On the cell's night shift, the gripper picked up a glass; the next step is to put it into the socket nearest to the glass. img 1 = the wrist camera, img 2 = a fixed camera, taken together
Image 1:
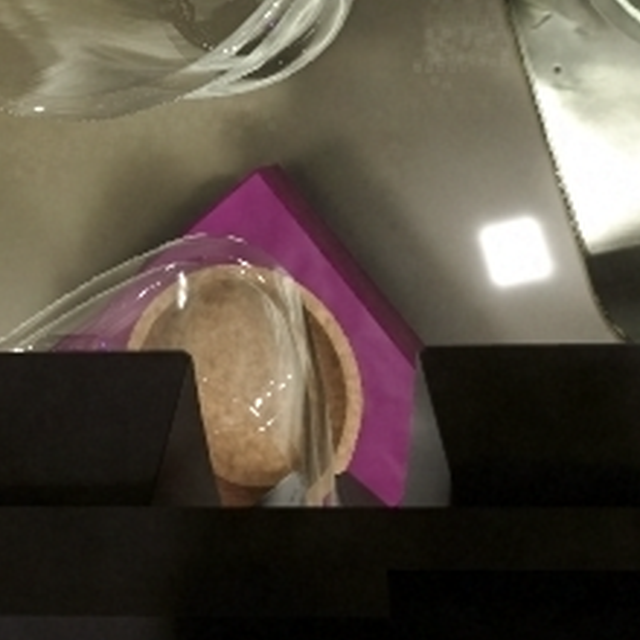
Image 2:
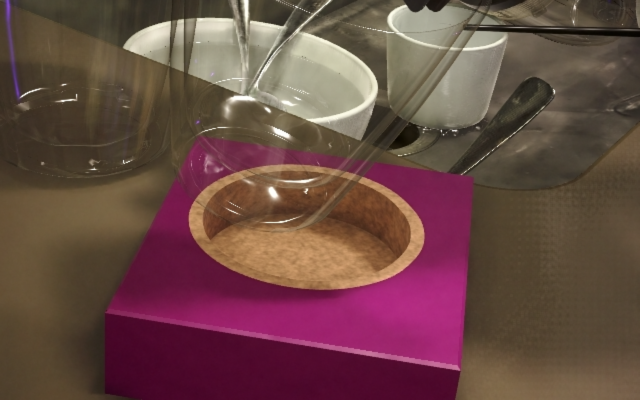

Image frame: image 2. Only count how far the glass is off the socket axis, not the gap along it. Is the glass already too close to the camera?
No

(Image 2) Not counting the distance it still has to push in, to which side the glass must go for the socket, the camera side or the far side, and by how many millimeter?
To the camera side, 12 mm.

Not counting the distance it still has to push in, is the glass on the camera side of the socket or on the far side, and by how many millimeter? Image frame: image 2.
On the far side, 12 mm.

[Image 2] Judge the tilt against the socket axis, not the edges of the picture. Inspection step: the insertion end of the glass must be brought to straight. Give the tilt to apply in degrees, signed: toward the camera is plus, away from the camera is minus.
11°

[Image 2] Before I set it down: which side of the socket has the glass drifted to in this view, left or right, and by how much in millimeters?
Left, 16 millimeters

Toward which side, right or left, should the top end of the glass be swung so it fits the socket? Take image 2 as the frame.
left

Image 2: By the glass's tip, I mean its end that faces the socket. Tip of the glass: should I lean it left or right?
Right.
